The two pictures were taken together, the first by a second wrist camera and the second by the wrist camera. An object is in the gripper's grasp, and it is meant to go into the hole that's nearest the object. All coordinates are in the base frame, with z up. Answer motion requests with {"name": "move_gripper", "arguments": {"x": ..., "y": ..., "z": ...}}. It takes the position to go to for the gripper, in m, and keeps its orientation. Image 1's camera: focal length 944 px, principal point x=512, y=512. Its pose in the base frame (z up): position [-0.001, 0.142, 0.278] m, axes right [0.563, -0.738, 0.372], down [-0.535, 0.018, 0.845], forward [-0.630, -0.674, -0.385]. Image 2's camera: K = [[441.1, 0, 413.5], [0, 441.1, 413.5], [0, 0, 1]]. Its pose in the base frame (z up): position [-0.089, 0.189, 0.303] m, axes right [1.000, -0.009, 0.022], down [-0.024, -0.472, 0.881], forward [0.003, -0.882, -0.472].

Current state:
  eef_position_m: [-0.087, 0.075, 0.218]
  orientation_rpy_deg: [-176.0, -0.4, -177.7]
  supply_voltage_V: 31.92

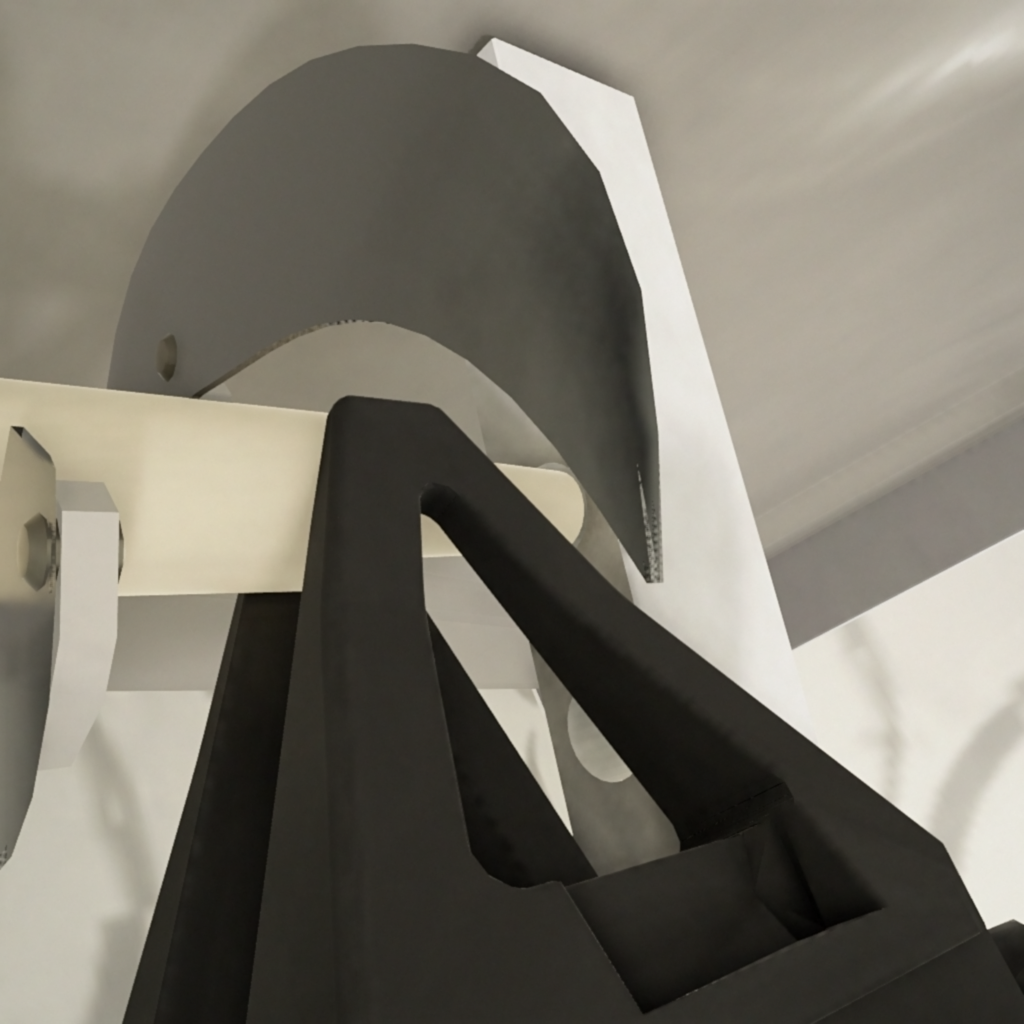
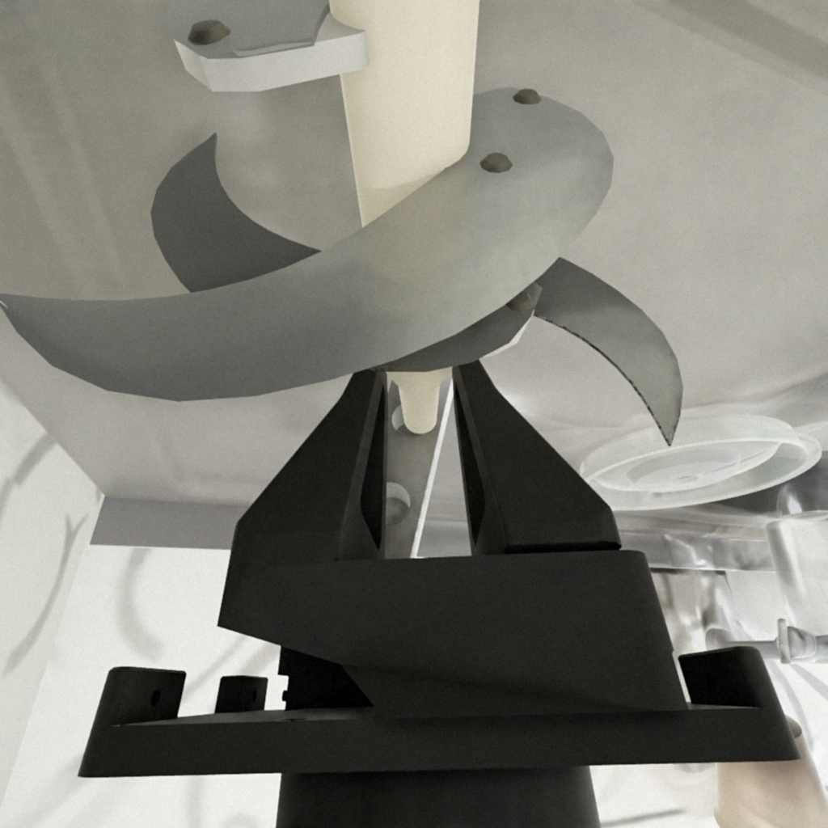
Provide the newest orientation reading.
[-176.0, -0.4, -177.7]
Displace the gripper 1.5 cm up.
{"name": "move_gripper", "arguments": {"x": -0.087, "y": 0.075, "z": 0.233}}
